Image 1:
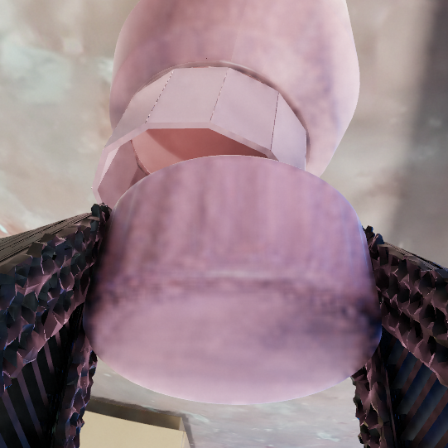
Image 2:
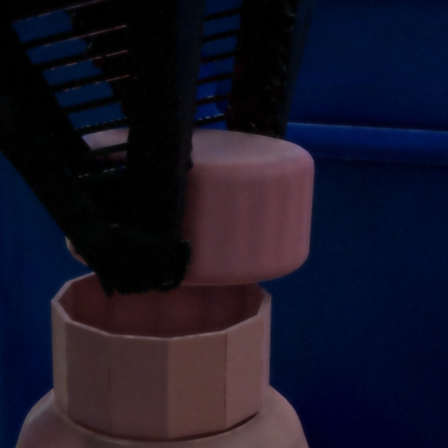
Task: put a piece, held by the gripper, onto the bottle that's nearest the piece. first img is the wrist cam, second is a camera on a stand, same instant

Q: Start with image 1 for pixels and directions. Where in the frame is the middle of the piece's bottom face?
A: [234, 248]

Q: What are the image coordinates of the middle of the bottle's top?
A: [195, 211]

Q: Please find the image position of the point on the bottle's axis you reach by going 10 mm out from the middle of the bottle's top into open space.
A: [185, 246]

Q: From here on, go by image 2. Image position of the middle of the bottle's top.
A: [161, 298]

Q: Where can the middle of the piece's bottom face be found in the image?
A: [187, 257]

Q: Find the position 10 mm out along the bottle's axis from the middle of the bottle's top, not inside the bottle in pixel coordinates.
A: [161, 255]

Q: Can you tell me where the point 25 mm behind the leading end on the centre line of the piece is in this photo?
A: [192, 146]

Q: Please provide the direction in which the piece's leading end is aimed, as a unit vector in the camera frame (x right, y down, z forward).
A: [-0.06, 0.98, 0.21]

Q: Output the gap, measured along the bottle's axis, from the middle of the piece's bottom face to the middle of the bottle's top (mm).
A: 6.5 mm

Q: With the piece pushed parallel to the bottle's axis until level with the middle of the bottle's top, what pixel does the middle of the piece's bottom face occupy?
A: [187, 285]

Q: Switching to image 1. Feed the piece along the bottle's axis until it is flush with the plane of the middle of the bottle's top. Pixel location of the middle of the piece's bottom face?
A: [238, 225]

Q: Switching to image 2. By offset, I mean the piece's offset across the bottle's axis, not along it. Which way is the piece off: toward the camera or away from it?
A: Away from the camera, 8.3 mm.

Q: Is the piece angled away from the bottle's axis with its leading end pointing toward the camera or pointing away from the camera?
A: toward

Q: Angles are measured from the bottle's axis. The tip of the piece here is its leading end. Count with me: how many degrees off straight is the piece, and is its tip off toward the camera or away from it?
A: 6 degrees, toward the camera.

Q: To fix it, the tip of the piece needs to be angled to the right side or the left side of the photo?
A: It needs to be angled to the right side.

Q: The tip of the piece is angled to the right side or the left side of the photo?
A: It is angled to the left side.
